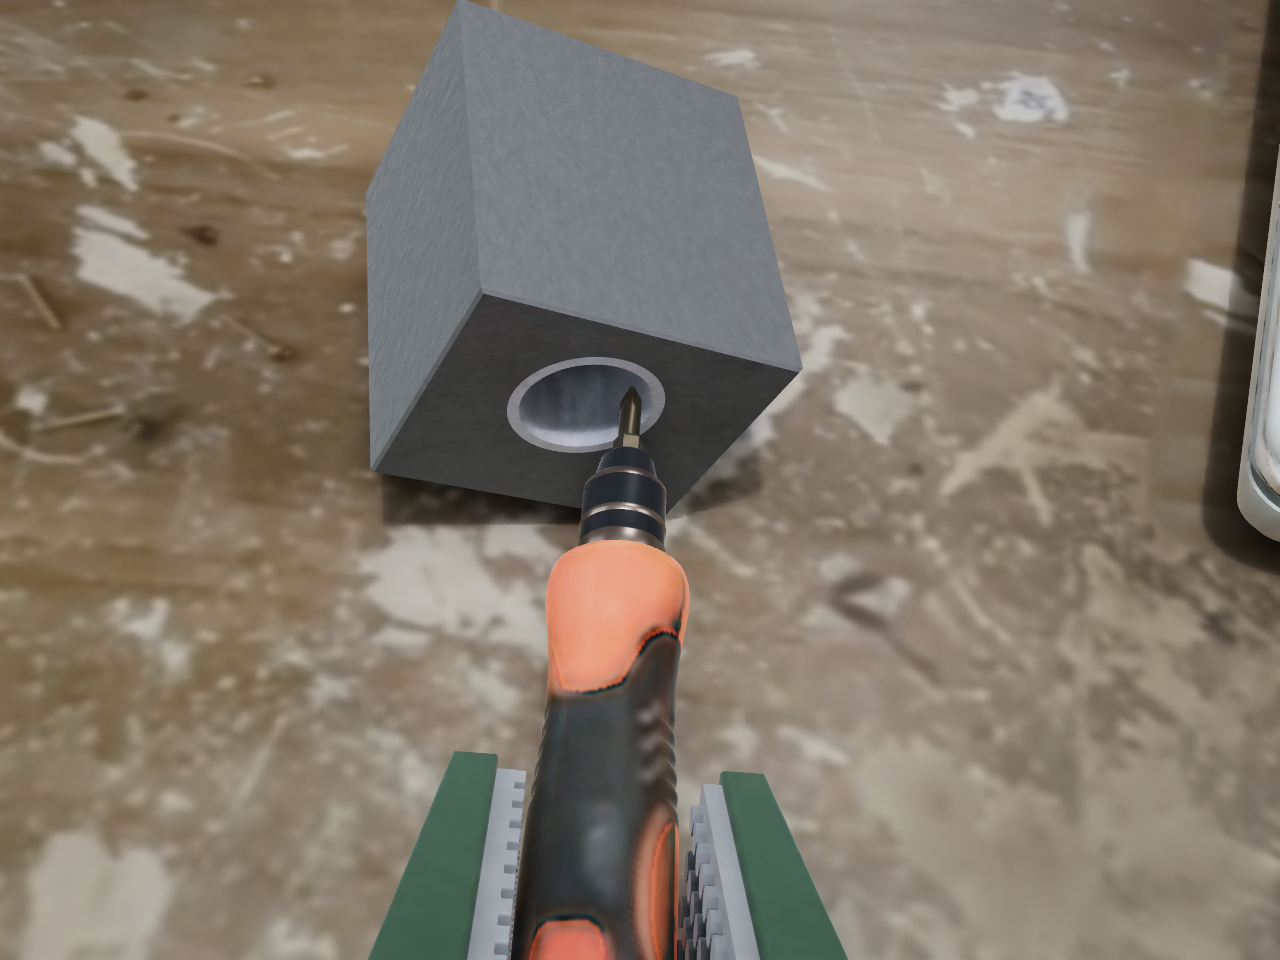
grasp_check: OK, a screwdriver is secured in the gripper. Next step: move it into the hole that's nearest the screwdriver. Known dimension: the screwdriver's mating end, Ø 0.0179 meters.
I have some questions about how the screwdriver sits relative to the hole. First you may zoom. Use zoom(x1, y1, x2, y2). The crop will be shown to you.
zoom(370, 260, 920, 810)
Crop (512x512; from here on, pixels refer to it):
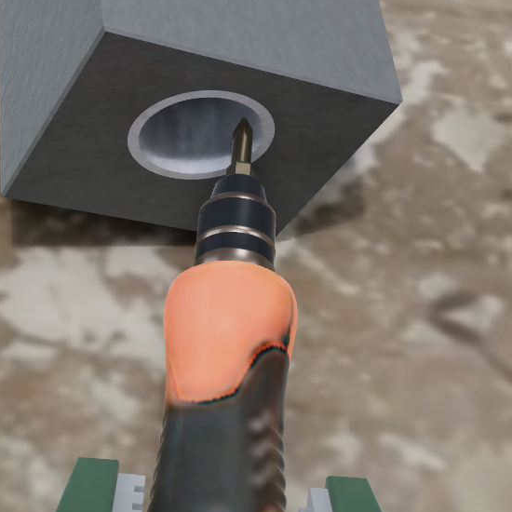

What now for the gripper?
Swing the screwdriver's tail end 10° right and 4° away from the camera, pivoting on its leading end. Move the screwdriver 6.8 mm left and 3.5 mm away from the camera. Then slide it straight in.

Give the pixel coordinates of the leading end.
(244, 119)

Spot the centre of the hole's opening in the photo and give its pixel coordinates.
(201, 137)

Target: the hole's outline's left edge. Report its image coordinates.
(138, 145)

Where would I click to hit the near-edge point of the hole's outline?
(195, 98)

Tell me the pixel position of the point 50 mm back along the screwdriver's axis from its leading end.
(223, 417)

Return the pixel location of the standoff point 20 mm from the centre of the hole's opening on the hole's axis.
(215, 247)

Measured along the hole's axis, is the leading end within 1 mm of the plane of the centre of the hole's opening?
Yes

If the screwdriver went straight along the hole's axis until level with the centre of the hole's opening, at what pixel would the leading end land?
(243, 117)
